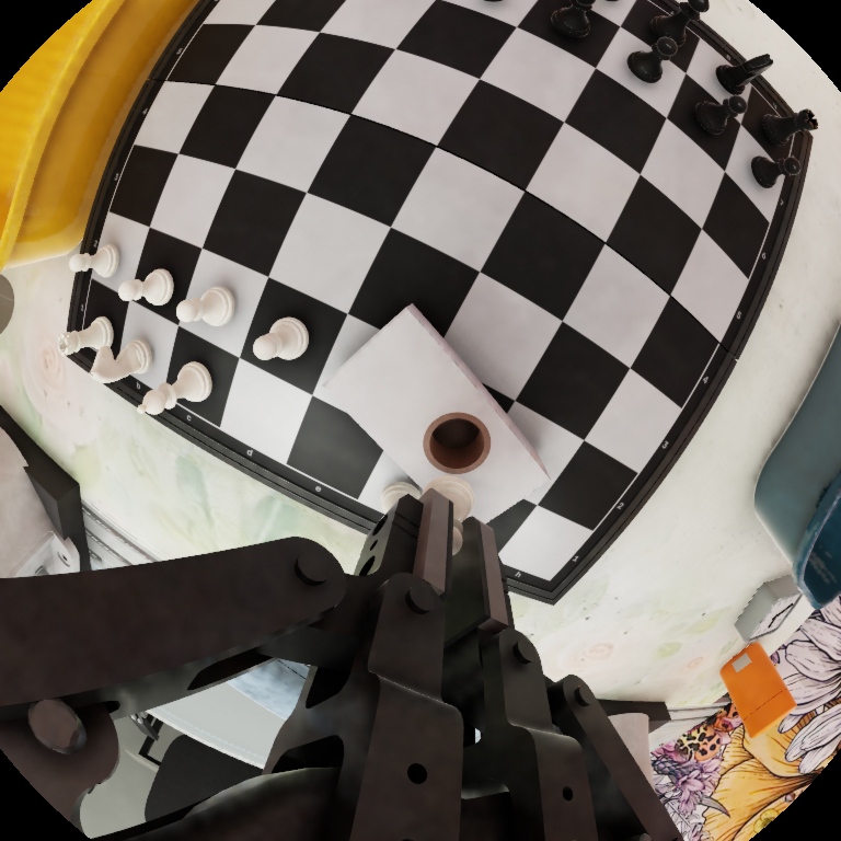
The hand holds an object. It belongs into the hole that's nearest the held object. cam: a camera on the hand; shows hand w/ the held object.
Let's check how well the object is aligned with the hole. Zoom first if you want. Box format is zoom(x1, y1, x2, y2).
zoom(400, 400, 580, 580)
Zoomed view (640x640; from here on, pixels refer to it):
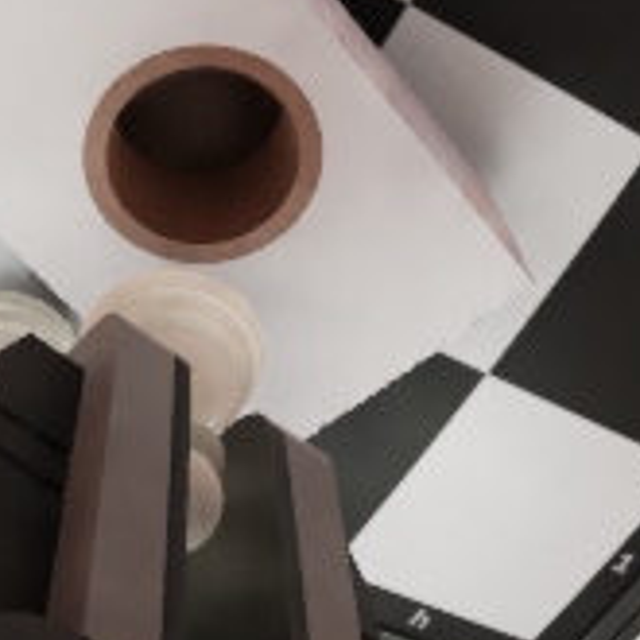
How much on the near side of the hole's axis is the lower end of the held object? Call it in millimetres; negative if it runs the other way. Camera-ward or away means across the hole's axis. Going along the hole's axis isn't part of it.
-11.5
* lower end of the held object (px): (170, 345)
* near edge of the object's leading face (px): (166, 264)
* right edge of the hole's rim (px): (300, 152)
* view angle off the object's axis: 32°
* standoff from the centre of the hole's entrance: 13.6 mm
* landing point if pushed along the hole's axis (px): (169, 269)
